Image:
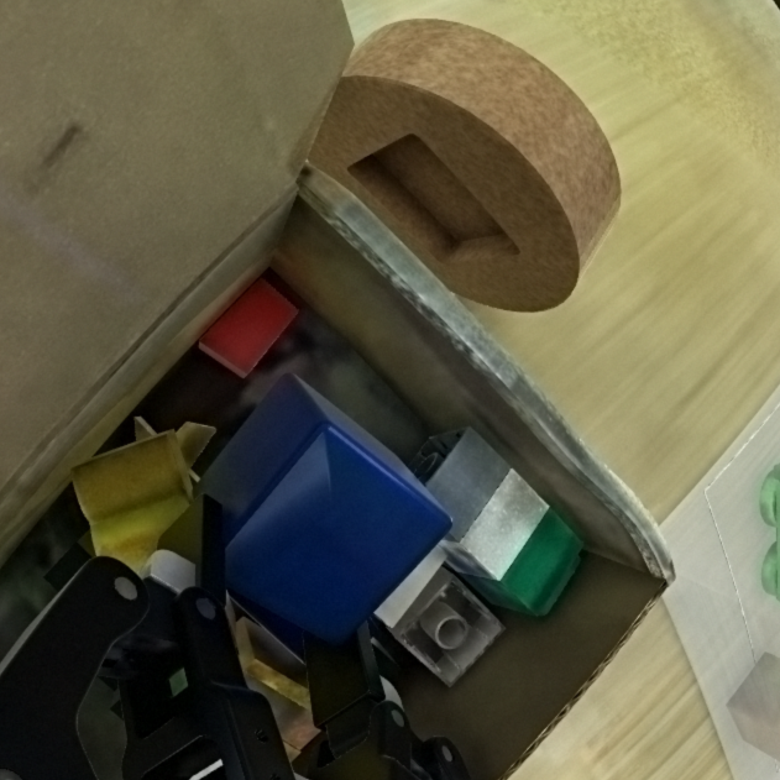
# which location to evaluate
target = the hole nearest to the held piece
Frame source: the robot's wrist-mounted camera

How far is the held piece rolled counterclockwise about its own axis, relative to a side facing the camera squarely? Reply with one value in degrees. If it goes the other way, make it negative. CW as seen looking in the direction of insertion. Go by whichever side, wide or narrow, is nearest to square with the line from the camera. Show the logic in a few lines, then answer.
Across its leading end, its midline runs from (303, 389) to (426, 486)
Square to the camera, that would run from (302, 383) to (435, 499)
So it's rolled about 28° clockwise
Answer: -28
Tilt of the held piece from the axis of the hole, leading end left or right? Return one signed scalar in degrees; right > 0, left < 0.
4
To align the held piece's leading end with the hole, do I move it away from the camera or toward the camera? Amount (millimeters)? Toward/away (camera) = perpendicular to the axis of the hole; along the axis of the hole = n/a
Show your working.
Leading end at (369, 440), hole at (429, 206)
Gap along the axis ≈ 75.8 mm
Pushed straight in, it lands at (510, 243)
Its miss has a component of 18.4 px toward the camera
Scale that way ≈ 1.55 px/mm
Offset = 18.4 / 1.55 = 11.9 mm
Answer: Away, 11.9 mm
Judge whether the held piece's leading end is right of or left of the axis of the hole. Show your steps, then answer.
Leading end at (369, 440), hole at (429, 206)
Gap along the axis ≈ 75.8 mm
Pushed straight in, it lands at (510, 243)
Its miss has a component of 87.0 px right
Scale that way ≈ 3.23 px/mm
Offset = 87.0 / 3.23 = 26.9 mm
Answer: Right
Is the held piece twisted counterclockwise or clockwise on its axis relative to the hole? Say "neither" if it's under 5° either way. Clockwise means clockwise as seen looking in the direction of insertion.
neither
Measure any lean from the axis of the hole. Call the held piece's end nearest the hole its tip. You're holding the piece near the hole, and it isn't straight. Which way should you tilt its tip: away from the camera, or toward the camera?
away
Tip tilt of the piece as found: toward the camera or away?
As found, the tip is tilted 13° toward the camera.
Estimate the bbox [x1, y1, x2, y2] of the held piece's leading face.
[286, 367, 459, 523]
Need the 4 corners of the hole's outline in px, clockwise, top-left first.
(344, 168), (413, 131), (523, 254), (441, 264)
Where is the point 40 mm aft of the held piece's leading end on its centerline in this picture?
(277, 546)
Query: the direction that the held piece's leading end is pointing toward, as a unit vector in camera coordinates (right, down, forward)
[0.63, -0.74, -0.23]
